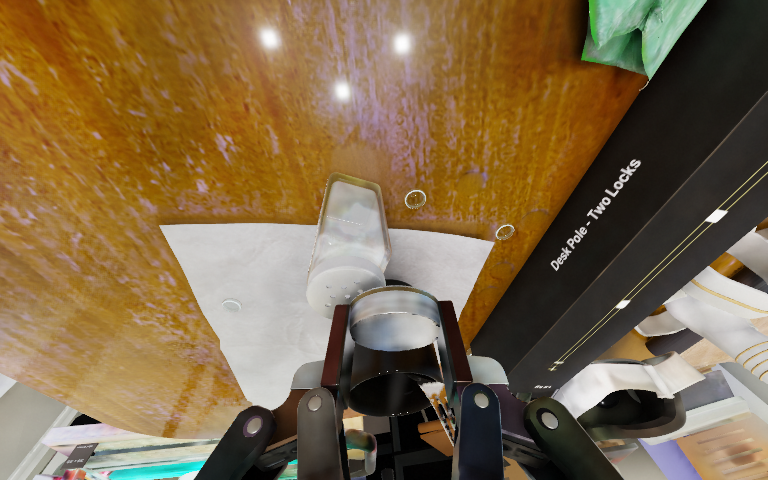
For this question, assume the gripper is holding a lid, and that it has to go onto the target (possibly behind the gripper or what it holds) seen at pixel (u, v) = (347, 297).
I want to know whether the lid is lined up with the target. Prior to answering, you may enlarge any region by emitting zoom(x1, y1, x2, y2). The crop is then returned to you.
zoom(160, 150, 460, 450)
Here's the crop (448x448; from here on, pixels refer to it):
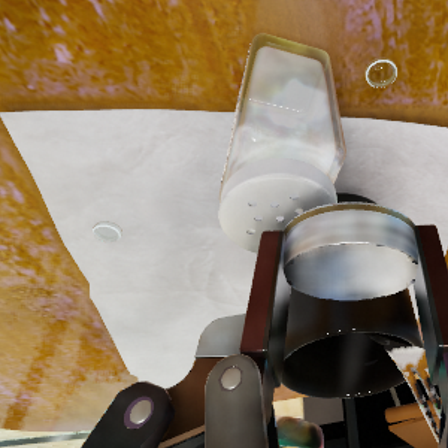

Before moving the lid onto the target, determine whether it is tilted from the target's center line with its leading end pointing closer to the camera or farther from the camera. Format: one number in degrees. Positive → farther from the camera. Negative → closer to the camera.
-11
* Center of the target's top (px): (279, 220)
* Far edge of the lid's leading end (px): (348, 267)
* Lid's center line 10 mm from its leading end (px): (351, 267)
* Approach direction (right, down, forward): [-0.09, -0.59, 0.80]
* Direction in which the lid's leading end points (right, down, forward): [-0.01, -0.74, 0.68]
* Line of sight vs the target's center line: 49°
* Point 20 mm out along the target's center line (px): (277, 272)
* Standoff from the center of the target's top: 8.8 mm
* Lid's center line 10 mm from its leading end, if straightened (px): (353, 264)
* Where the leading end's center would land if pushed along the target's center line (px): (347, 217)
